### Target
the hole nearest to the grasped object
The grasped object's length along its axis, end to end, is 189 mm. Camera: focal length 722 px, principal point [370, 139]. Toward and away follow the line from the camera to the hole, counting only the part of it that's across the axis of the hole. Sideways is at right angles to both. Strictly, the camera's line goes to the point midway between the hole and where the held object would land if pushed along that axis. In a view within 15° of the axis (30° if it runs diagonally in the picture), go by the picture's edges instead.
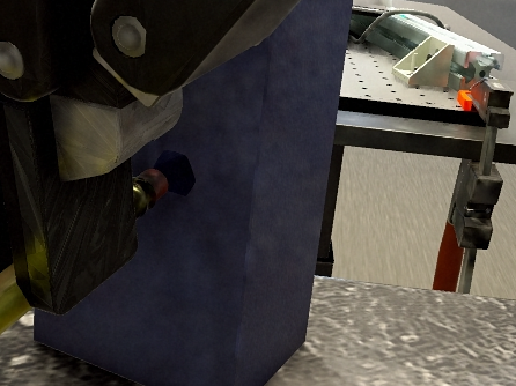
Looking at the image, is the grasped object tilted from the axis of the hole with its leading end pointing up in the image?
Yes
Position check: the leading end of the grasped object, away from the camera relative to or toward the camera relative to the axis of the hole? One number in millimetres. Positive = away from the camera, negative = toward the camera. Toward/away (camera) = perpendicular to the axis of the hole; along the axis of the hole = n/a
1.6
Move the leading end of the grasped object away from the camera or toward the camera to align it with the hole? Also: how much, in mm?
Toward, 1.6 mm
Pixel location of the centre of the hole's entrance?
[173, 174]
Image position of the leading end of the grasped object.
[156, 180]
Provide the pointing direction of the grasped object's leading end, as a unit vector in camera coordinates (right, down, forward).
[0.33, -0.40, 0.86]
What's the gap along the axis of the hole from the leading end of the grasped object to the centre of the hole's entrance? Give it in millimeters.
3.7 mm
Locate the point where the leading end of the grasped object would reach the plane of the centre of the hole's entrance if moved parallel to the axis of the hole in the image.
[167, 176]
